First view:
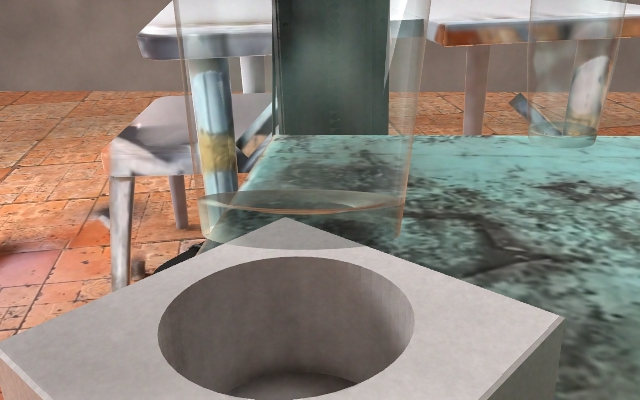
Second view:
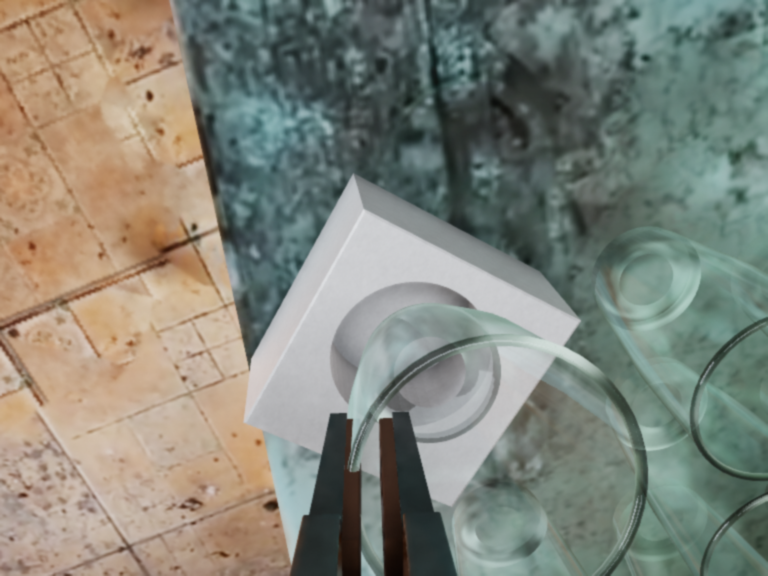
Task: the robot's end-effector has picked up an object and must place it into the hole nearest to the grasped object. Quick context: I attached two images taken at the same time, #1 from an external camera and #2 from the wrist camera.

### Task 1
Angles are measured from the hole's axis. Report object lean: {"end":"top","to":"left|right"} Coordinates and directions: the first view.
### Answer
{"end":"top","to":"right"}
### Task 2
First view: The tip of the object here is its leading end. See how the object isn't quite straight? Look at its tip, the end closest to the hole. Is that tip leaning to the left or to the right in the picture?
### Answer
Left
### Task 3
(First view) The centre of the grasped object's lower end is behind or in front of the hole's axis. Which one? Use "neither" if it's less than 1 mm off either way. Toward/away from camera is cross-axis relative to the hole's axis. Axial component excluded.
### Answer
behind
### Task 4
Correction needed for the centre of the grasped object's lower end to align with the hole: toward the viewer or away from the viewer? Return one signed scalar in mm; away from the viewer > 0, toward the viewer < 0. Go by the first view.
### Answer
-4.5
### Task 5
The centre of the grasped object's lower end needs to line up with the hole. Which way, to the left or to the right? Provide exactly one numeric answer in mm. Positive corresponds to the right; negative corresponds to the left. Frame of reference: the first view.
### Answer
-4.2
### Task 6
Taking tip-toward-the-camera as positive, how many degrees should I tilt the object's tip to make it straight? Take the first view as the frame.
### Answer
-15.2 degrees
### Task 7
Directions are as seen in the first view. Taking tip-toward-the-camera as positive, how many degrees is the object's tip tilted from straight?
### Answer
15.2 degrees
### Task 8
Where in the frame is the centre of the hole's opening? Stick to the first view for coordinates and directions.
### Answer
(287, 314)
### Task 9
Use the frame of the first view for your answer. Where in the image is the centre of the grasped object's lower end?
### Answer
(301, 231)
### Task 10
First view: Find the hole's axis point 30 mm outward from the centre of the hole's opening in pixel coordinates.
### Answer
(280, 196)
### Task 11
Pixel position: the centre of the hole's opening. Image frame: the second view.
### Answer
(411, 357)
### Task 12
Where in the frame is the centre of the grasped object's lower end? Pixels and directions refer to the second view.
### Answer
(427, 368)
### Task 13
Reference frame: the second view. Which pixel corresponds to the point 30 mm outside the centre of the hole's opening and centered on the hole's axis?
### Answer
(424, 399)
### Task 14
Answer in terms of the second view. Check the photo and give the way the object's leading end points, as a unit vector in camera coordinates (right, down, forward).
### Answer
[-0.08, -0.11, 0.99]
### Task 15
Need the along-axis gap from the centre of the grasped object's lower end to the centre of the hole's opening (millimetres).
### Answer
19.1
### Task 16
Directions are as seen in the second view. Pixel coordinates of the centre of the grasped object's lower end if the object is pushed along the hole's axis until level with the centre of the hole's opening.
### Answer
(419, 343)
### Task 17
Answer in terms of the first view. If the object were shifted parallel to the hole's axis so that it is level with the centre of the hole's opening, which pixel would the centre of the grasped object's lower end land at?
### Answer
(304, 303)
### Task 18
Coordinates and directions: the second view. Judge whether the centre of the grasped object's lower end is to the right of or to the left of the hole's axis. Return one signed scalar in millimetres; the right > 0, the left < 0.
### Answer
4.2
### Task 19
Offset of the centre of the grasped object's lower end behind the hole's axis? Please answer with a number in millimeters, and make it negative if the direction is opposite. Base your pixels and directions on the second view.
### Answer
-4.5
